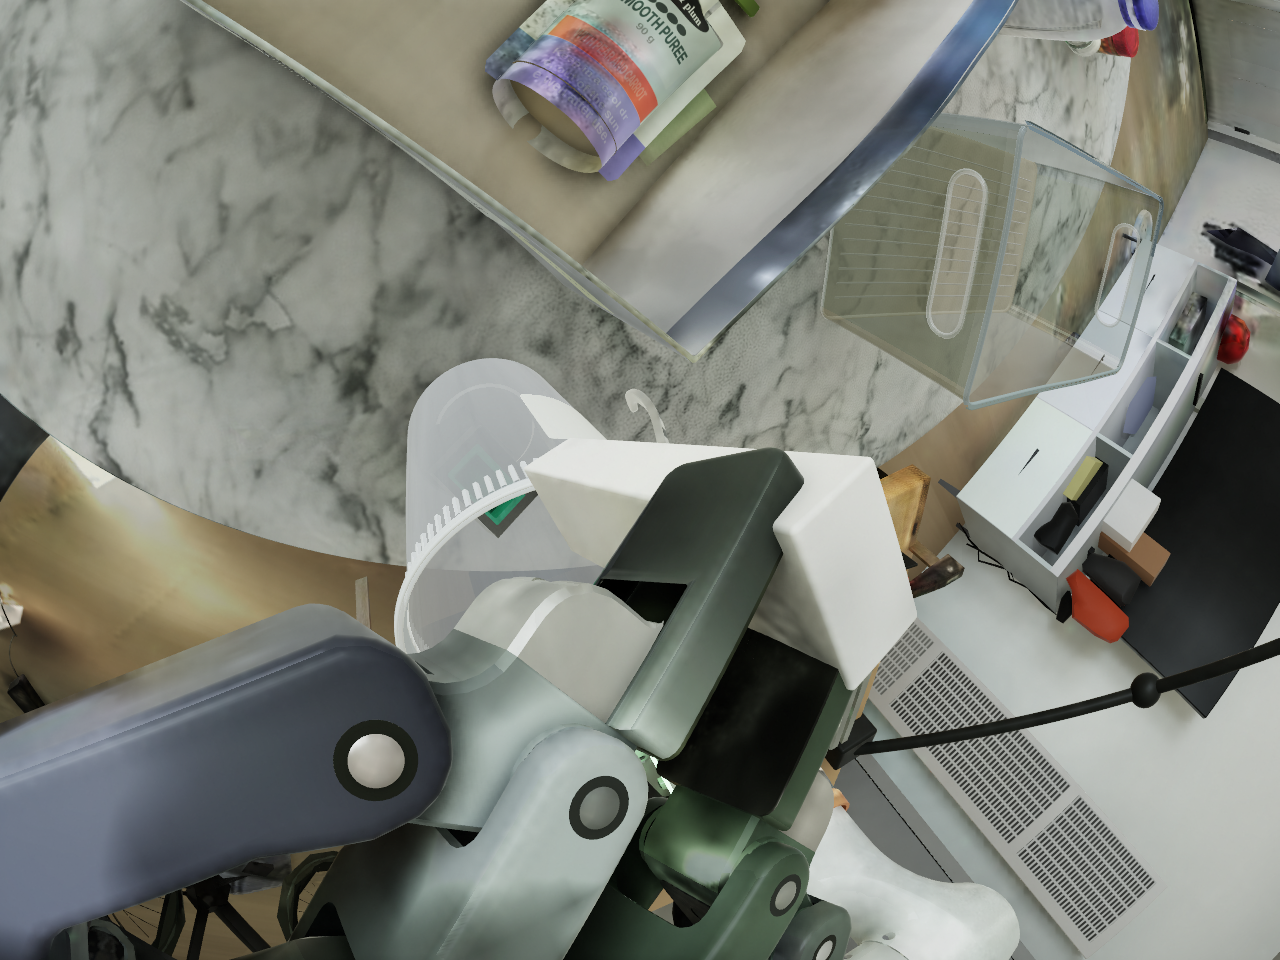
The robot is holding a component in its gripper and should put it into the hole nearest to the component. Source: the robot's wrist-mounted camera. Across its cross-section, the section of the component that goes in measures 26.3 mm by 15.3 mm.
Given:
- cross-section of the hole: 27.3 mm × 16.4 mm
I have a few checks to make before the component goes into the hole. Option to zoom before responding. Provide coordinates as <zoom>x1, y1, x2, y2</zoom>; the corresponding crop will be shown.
<zoom>360, 300, 700, 640</zoom>
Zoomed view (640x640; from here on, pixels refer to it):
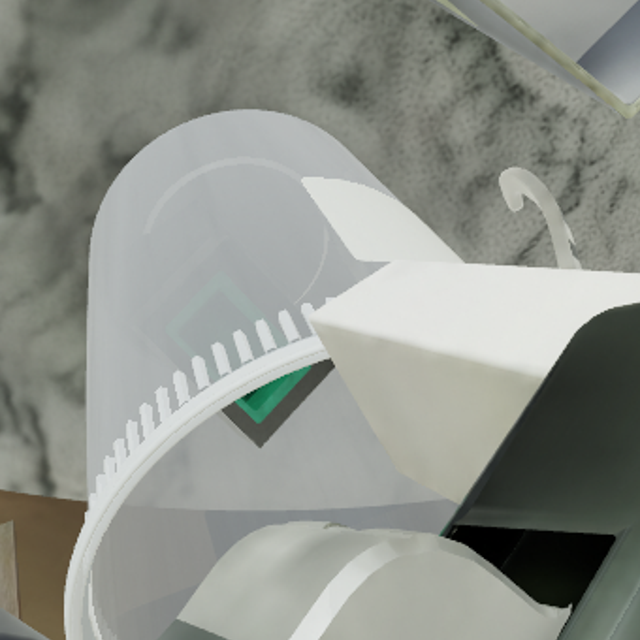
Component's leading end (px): x=396, y=367
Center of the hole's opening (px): x=239, y=348
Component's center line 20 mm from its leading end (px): x=456, y=384
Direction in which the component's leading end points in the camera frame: [-0.47, -0.08, 0.88]

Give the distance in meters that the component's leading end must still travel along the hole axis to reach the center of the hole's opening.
Hard to tell when looking along the axis: about 0.0900 to 0.1160 m. A look from the side would help.
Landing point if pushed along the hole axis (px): x=217, y=326

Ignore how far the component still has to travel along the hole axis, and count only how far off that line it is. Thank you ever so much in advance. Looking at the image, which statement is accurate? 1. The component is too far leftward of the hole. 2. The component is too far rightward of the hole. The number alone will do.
1

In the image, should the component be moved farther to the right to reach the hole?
Yes

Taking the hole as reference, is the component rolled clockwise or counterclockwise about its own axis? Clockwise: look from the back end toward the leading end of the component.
Clockwise

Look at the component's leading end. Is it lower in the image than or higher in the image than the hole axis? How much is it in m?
Higher, 0.0051 m

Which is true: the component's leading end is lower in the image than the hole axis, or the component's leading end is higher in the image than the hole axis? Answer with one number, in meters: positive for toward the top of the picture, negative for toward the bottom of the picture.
0.0051
